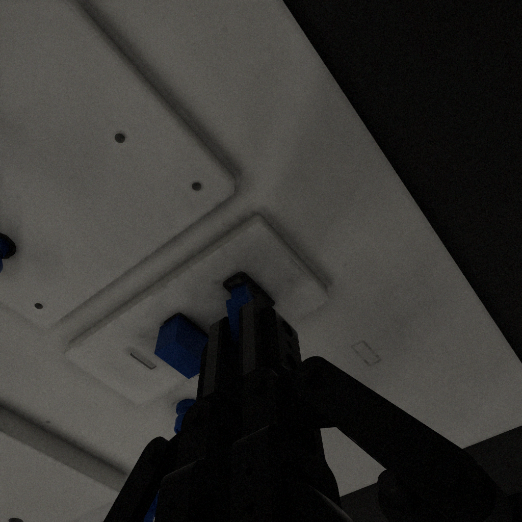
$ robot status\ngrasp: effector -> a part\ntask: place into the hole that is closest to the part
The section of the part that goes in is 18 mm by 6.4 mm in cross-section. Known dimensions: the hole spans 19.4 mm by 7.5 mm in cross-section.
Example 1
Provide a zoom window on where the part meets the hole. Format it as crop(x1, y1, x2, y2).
crop(190, 260, 290, 360)
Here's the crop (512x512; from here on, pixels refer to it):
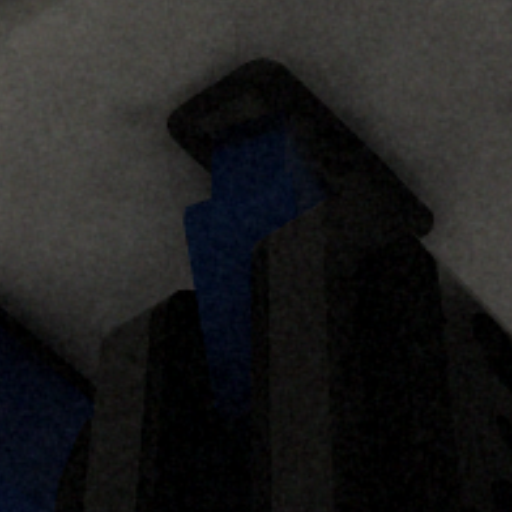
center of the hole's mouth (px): (303, 174)
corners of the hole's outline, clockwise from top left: (193, 125), (264, 79), (410, 221), (340, 263)
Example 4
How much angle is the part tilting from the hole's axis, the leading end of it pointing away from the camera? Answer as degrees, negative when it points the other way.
-0.4
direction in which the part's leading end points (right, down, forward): [-0.03, -0.59, 0.80]
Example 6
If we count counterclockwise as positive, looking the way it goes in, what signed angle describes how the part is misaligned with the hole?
-14.4°
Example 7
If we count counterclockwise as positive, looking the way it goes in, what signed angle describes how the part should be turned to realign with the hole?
14.4°
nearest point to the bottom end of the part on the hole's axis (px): (303, 177)
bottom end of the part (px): (294, 195)
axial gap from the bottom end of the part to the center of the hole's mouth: 0.0004 m
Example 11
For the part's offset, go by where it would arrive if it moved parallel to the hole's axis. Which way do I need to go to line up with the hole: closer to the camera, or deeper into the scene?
Closer to the camera.
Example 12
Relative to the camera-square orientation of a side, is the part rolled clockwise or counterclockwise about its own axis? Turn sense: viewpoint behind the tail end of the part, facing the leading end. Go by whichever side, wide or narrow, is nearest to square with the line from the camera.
counterclockwise
